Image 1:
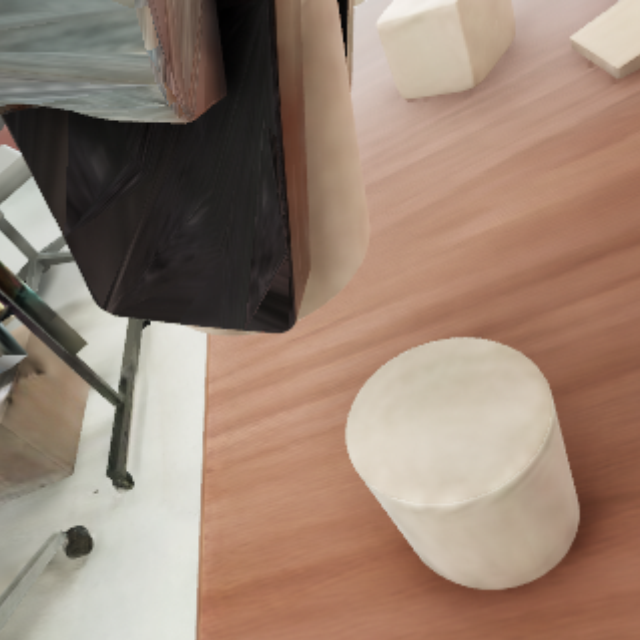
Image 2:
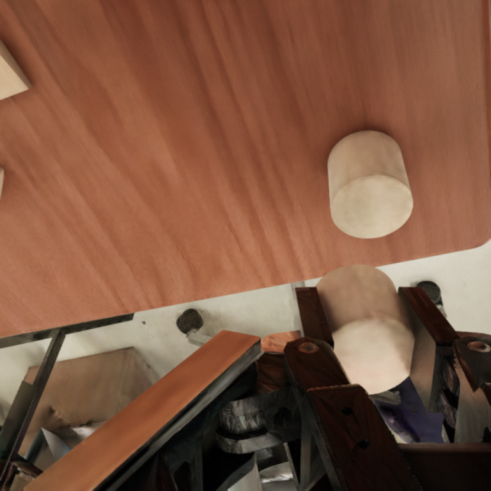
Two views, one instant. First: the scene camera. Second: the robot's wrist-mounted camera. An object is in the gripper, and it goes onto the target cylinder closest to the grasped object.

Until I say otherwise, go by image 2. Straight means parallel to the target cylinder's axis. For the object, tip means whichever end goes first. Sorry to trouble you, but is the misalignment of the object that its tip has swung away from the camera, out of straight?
Yes
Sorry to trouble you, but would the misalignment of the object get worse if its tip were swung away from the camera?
Yes
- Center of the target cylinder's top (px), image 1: (439, 412)
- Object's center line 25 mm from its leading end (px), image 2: (367, 349)
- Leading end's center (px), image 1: (258, 250)
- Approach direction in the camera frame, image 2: [0.07, -0.68, 0.73]
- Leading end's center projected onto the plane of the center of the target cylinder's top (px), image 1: (342, 385)
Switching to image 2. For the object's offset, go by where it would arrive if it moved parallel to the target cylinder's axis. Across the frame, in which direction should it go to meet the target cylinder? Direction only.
right
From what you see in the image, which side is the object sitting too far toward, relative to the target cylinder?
The left
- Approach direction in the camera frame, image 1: [0.48, 0.58, 0.65]
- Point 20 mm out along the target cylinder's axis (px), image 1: (395, 317)
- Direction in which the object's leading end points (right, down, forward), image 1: [0.28, 0.54, 0.79]
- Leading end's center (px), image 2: (352, 300)
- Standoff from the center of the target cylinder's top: 29.3 mm
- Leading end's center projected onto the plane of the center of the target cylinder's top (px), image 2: (346, 242)
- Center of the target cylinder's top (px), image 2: (371, 209)
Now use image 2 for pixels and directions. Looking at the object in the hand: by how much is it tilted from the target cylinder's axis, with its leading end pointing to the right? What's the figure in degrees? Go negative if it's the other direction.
-6.3
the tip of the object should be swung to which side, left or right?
right
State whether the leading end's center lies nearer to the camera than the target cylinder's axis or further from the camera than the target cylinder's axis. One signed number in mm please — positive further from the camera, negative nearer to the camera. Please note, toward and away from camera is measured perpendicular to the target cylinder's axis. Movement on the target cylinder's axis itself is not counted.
+14.0
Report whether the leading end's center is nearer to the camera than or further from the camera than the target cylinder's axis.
Further
